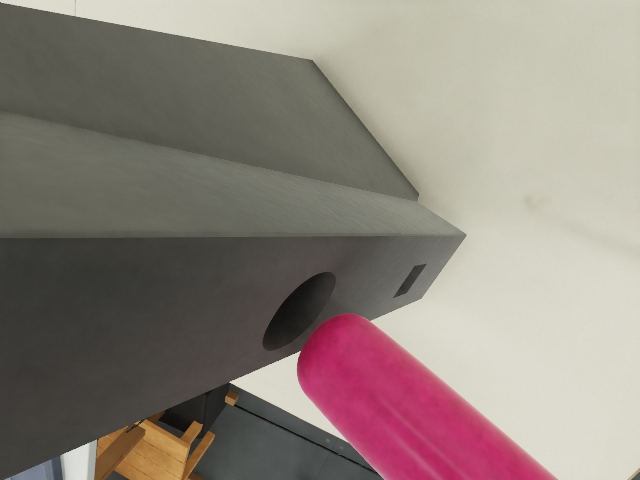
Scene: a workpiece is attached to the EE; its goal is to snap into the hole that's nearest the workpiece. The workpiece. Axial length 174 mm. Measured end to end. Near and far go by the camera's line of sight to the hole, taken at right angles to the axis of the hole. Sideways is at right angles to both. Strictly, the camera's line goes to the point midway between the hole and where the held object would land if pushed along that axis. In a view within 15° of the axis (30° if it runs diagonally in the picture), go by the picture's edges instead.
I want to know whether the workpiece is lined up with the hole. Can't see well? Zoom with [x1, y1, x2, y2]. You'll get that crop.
[140, 130, 490, 480]
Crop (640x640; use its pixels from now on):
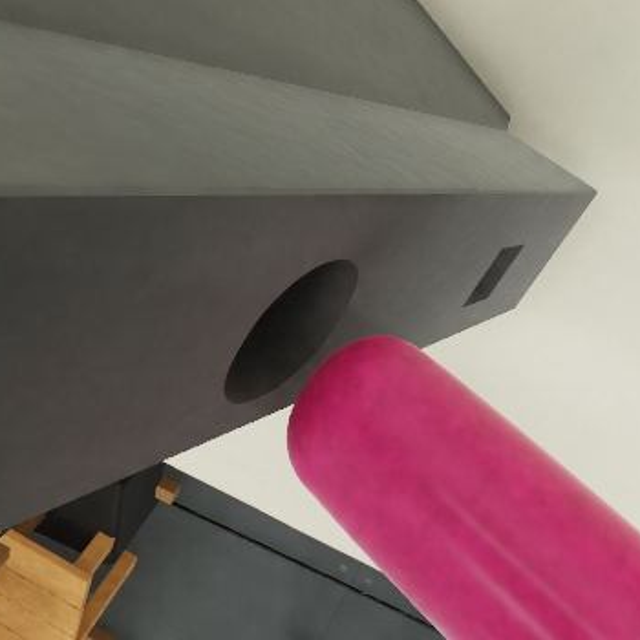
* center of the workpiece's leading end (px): (318, 374)
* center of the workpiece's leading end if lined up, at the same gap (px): (318, 354)
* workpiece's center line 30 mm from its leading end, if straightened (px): (510, 560)
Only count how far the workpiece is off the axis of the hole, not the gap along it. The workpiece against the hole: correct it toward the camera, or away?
toward the camera
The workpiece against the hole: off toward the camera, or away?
away
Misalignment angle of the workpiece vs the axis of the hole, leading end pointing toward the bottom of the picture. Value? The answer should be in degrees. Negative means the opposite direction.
+1
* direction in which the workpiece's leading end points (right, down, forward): [-0.71, -0.56, 0.42]
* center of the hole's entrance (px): (294, 332)
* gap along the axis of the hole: 4.2 mm
